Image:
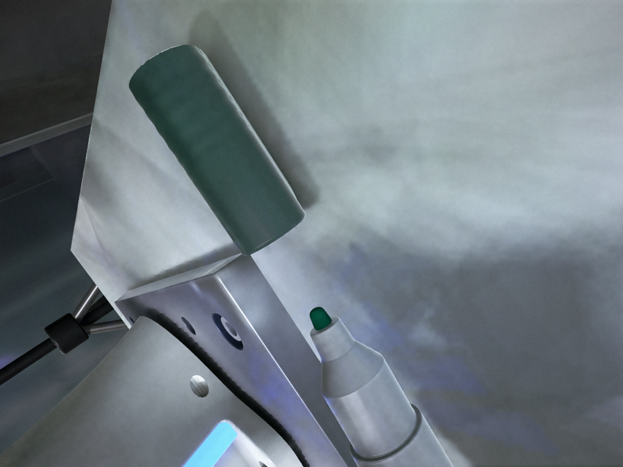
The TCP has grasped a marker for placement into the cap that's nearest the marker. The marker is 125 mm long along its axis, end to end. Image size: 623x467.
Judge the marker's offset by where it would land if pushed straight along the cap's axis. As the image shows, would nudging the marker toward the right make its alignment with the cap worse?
No
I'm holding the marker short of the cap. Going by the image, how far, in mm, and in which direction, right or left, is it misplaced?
1.8 mm, left
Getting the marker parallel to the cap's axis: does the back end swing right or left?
Right
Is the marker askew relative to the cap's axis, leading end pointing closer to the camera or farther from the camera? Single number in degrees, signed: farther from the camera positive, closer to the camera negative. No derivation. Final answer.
5
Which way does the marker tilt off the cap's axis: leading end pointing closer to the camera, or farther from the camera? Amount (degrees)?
5° farther
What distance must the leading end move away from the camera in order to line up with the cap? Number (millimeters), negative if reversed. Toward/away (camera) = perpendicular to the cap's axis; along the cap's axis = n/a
10.1
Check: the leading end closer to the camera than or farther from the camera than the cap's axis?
Closer
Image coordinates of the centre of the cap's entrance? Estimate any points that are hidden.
(275, 235)
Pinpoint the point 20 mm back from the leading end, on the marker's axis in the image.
(360, 389)
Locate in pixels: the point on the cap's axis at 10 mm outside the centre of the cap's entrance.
(299, 271)
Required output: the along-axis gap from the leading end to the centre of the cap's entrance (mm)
16.1
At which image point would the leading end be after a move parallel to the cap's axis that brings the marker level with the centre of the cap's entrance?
(271, 244)
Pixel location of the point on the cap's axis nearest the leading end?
(313, 292)
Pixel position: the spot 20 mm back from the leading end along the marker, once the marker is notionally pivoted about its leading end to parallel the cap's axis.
(363, 382)
